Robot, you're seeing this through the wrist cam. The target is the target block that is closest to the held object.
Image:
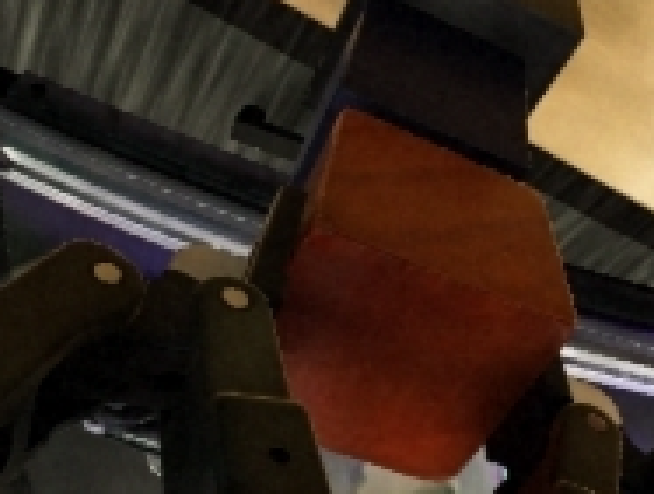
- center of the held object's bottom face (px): x=398, y=233
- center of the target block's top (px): x=393, y=198
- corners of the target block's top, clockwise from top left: x=337, y=86, x=529, y=171, x=437, y=286, x=273, y=220
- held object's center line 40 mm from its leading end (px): x=392, y=344
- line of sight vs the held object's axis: 32°
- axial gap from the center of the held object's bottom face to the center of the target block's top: 11 mm
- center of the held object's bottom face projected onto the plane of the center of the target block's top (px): x=403, y=202
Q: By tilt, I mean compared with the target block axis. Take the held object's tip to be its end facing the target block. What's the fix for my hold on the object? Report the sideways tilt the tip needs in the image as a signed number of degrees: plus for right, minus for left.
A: 4°
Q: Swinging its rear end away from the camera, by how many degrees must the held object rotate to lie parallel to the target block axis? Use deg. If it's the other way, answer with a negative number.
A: 14
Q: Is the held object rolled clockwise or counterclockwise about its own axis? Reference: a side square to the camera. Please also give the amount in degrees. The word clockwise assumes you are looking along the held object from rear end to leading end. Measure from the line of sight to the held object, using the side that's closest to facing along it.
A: clockwise, 23°
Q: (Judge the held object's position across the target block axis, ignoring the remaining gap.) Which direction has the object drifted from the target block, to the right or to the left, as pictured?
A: It has drifted to the right.
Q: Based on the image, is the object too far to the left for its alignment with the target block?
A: No
